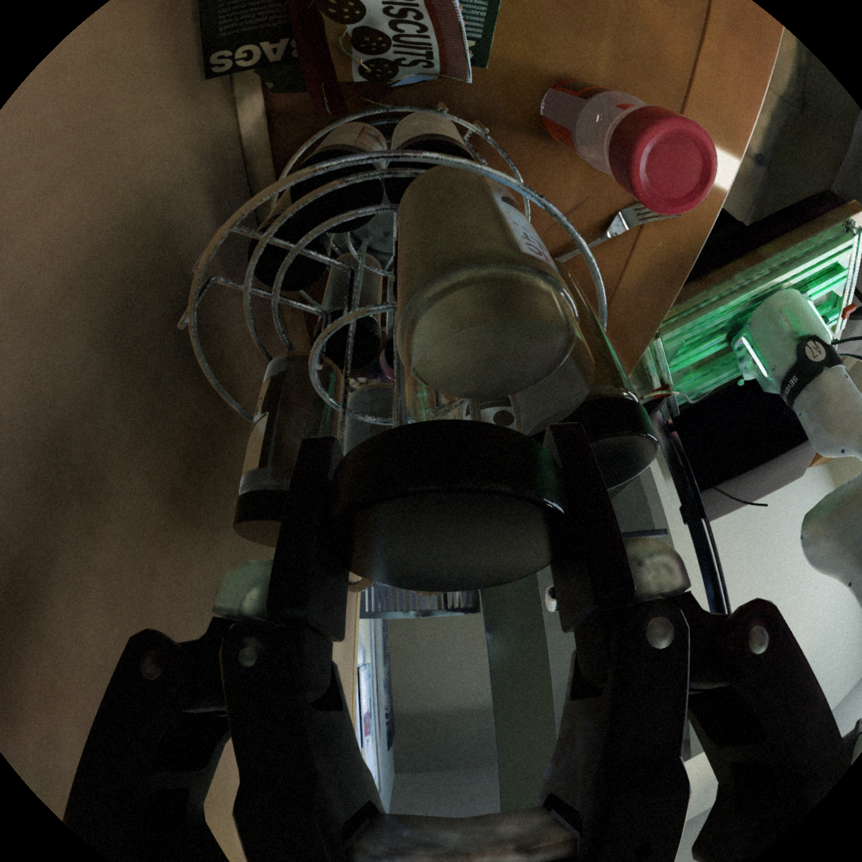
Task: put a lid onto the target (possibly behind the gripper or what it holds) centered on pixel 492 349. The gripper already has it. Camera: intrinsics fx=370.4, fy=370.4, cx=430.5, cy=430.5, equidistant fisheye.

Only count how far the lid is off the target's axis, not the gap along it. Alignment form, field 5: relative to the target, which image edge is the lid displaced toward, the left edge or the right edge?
Left edge
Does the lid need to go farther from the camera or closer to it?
Closer to the camera, by 6.5 mm.
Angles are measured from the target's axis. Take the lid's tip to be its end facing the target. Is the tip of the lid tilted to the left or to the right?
The tip is tilted to the right.
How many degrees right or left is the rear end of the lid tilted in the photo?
1.9° left.
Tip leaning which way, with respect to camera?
Away from the camera.
